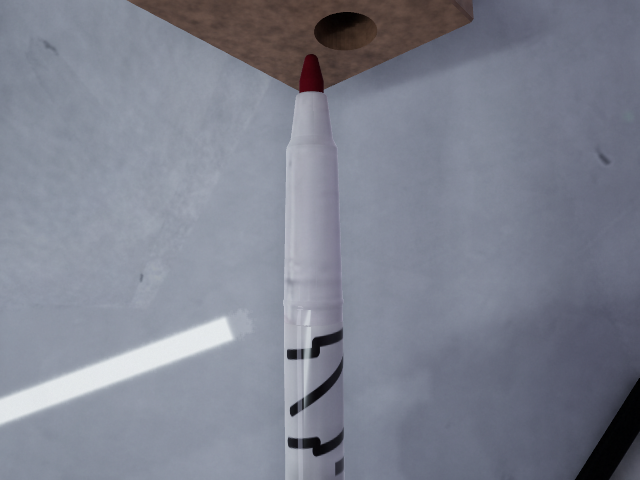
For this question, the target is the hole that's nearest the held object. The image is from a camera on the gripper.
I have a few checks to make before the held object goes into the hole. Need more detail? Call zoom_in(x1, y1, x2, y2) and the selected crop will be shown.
zoom_in(150, 0, 440, 290)
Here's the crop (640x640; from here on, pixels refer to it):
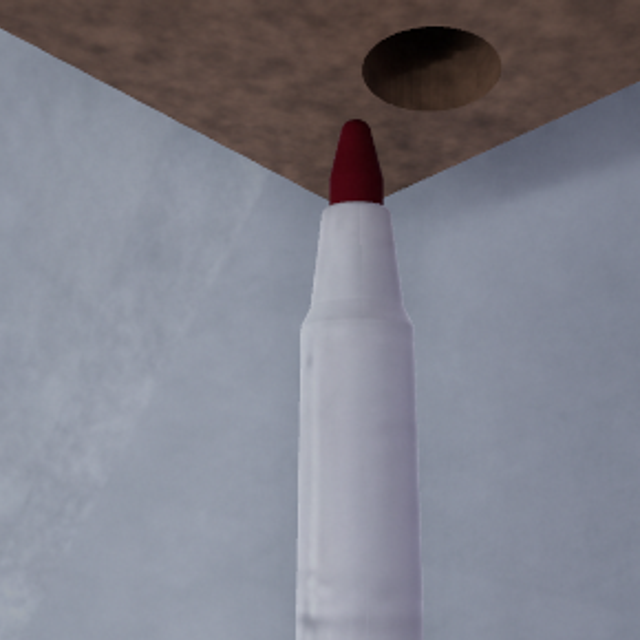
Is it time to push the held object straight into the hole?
No. Swing the held object's tail end 14 deg toward the camera, pivoting on its leading end. Move the held object 5 mm right and 2 mm toward the camera. Then push it straight in.
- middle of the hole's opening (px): (431, 71)
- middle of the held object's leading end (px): (355, 121)
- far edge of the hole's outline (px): (429, 111)
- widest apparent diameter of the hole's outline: 140 px
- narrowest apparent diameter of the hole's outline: 84 px
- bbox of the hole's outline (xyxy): [362, 26, 501, 111]
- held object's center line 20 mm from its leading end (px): (358, 404)
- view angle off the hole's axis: 56 deg
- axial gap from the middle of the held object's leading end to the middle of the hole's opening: 3 mm
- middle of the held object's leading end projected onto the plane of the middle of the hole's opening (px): (355, 85)
